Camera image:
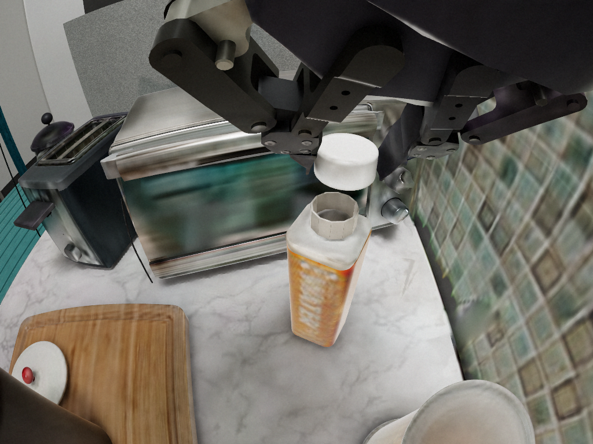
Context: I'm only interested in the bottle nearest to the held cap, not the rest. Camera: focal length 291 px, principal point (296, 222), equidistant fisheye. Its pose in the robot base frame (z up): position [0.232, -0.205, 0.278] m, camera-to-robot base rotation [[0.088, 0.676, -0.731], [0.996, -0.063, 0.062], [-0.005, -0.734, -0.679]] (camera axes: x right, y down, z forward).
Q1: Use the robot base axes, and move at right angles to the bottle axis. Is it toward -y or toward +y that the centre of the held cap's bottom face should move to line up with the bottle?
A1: -y
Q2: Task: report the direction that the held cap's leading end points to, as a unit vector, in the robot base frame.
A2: [-0.01, -0.01, -1.00]
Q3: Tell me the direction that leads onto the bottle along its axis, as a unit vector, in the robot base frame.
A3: [0.00, 0.00, -1.00]
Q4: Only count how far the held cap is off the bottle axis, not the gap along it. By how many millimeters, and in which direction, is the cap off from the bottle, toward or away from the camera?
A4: 2 mm toward the camera
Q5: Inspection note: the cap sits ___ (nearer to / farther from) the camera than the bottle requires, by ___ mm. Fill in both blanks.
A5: Nearer to, 2 mm
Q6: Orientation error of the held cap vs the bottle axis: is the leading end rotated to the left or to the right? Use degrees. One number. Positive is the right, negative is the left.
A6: -0.6
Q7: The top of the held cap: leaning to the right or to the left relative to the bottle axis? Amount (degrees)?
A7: 0.6° right
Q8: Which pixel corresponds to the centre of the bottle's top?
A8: (334, 206)
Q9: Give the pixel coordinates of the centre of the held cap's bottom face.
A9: (344, 172)
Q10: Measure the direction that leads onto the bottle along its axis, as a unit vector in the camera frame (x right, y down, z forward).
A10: [0.00, 0.73, 0.68]
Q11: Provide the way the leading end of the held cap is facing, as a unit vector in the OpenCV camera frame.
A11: [0.00, 0.73, 0.69]
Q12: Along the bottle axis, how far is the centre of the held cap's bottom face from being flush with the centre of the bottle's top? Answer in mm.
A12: 32 mm
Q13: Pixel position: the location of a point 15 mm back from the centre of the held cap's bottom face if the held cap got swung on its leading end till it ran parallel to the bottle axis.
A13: (346, 153)
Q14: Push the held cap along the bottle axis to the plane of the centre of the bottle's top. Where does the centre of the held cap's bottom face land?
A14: (340, 208)
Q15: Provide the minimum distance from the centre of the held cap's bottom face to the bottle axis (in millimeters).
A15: 5
